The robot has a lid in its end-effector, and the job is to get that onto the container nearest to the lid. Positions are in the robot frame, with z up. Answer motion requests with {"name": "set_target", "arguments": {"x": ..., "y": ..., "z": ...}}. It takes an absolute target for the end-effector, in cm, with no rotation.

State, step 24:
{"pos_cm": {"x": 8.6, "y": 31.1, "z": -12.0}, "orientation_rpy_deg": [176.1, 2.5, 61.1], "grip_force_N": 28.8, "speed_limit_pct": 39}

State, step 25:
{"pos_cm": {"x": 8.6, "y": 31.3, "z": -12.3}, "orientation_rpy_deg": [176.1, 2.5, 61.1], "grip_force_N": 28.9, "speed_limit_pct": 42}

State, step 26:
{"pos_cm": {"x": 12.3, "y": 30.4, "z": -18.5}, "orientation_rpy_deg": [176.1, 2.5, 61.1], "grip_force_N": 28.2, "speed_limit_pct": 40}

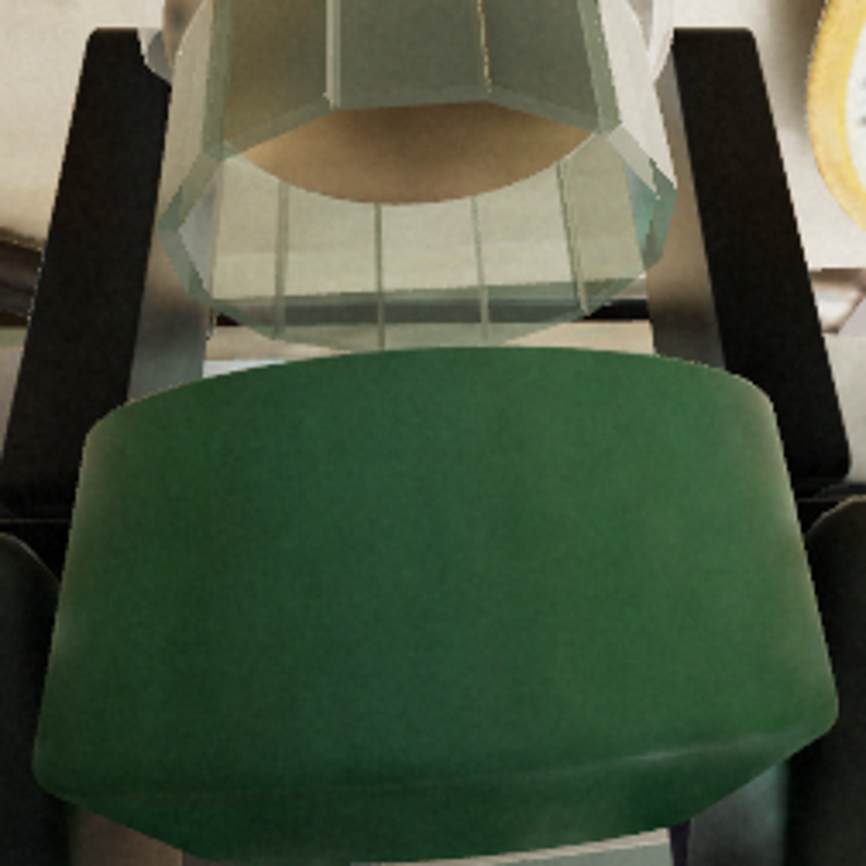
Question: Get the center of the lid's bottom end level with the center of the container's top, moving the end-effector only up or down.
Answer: {"name": "set_target", "arguments": {"x": 12.3, "y": 30.4, "z": -19.9}}

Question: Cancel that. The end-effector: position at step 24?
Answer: {"x": 8.6, "y": 31.1, "z": -12.0}
